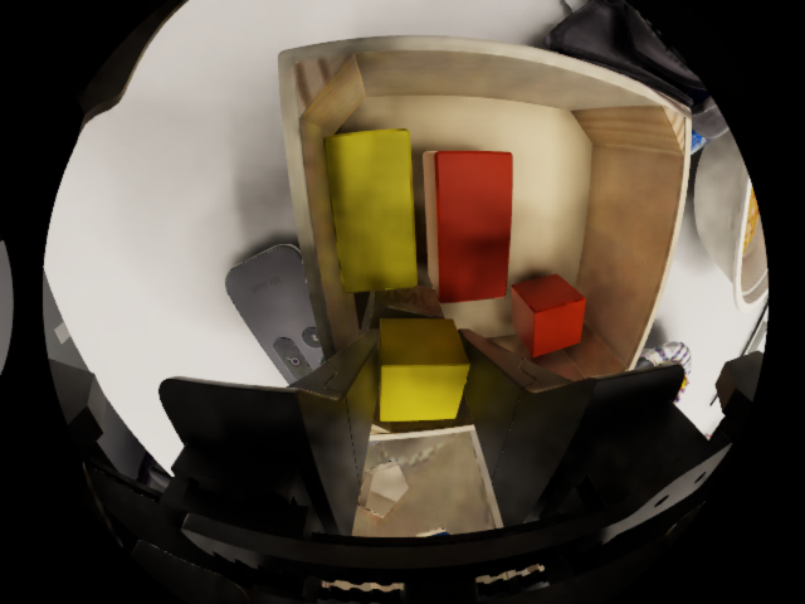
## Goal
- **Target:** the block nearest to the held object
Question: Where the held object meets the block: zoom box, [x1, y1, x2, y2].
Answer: [300, 240, 490, 430]
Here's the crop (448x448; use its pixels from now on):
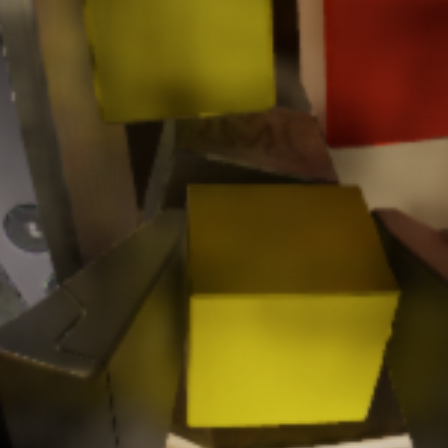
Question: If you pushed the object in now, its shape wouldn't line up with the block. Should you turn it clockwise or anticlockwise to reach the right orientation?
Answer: Turn it clockwise.
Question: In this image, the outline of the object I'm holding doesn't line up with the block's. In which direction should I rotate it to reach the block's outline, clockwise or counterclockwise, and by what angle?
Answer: Clockwise, 13°.
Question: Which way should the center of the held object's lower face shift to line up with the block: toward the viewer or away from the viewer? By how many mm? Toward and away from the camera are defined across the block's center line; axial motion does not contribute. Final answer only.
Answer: toward, 3 mm
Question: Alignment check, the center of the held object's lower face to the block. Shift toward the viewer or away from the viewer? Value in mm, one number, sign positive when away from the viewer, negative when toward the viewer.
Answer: -3
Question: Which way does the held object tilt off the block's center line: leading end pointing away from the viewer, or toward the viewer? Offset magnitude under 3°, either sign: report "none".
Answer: none
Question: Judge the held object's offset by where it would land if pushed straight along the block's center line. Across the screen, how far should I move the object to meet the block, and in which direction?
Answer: 5 mm to the left
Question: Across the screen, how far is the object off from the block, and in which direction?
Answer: 5 mm to the right
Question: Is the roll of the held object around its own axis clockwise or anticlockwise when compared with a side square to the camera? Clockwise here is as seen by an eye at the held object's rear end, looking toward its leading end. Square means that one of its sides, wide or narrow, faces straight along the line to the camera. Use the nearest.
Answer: clockwise
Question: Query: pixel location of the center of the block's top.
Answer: (236, 236)
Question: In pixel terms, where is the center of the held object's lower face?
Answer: (267, 252)
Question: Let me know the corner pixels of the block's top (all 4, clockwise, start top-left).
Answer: (173, 147), (344, 184), (289, 310), (136, 283)
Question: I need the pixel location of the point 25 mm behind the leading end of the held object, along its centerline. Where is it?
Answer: (286, 356)
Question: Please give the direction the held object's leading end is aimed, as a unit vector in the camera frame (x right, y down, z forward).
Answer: [-0.08, -0.50, 0.86]
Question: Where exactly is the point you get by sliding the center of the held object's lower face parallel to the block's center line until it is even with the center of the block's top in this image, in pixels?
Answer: (267, 247)
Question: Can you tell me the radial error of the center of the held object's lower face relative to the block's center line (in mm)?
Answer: 6 mm
